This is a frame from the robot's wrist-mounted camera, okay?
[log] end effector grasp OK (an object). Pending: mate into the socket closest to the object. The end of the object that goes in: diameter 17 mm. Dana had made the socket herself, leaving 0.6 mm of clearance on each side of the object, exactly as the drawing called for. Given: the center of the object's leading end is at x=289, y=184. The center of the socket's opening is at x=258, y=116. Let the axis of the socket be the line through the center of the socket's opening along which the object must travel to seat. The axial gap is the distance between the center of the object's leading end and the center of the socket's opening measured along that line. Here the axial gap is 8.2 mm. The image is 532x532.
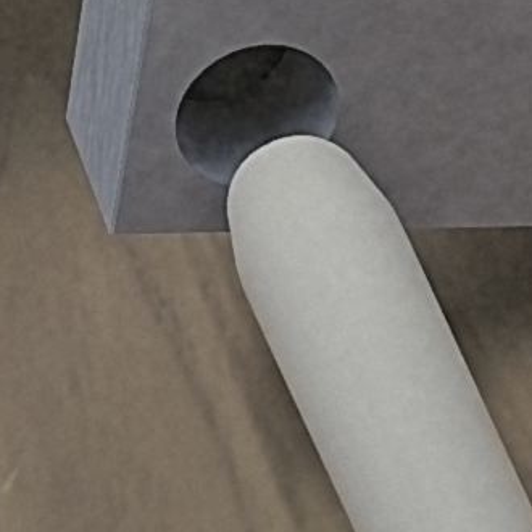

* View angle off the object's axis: 33°
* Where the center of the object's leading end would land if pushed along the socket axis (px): x=268, y=143

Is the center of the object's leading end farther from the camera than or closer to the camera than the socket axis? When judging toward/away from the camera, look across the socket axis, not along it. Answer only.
Farther
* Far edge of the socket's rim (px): x=288, y=175

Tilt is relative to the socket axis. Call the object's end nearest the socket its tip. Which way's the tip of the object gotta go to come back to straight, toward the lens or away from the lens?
Toward

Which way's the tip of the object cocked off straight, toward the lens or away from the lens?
Away

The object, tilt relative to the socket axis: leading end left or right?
Right

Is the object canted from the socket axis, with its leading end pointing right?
Yes
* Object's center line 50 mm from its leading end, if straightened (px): x=449, y=494
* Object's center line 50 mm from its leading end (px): x=417, y=466
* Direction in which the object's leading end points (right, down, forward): [-0.36, -0.49, 0.80]
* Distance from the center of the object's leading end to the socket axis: 0.0038 m
